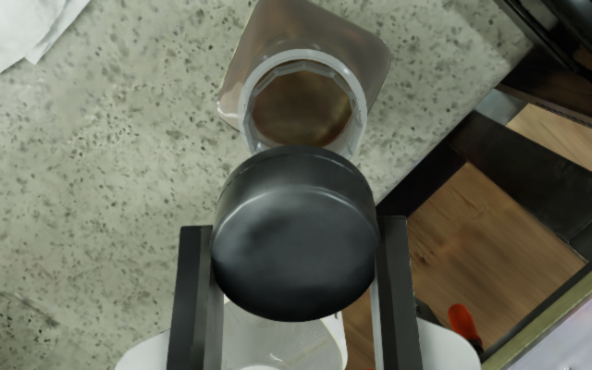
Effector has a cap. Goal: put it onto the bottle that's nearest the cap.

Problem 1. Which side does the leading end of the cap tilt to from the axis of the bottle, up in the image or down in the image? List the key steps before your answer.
Leading end at (295, 213)
10 mm back along its center line: (294, 238)
If it were straight, that would be at (294, 228)
The difference has a component of 10.6 px down in the image
At about 4.13 px/mm, that's 10.6 / 4.13 = 2.6 mm
Its tail end leans asin(2.6 / 10) = 15° that way, so its leading end points up in the image
Final answer: up
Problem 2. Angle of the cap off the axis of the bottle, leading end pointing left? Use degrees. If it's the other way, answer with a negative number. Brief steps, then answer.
Leading end at (295, 213)
10 mm back along its center line: (294, 238)
If it were straight, that would be at (294, 228)
The difference has a component of 0.0 px left
At about 4.41 px/mm, that's 0.0 / 4.41 = 0.0 mm
Its tail end leans asin(0.0 / 10) = 0° that way
Final answer: 0
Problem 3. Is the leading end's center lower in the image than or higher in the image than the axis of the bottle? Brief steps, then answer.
Leading end at (295, 213), bottle at (303, 125)
Gap along the axis ≈ 25.8 mm
Pushed straight on, it lands at (296, 184)
Its miss has a component of 58.3 px down in the image
Scale that way ≈ 3.49 px/mm
Offset = 58.3 / 3.49 = 16.7 mm
Final answer: lower
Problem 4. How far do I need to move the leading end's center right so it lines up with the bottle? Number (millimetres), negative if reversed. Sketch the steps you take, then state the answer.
Leading end at (295, 213), bottle at (303, 125)
Gap along the axis ≈ 25.8 mm
Pushed straight on, it lands at (296, 184)
Its miss has a component of 6.9 px left
Scale that way ≈ 3.58 px/mm
Offset = 6.9 / 3.58 = 1.9 mm
Final answer: 1.9
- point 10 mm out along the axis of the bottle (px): (303, 132)
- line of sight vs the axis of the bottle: 11°
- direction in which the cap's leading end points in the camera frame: [0.01, -0.52, 0.85]
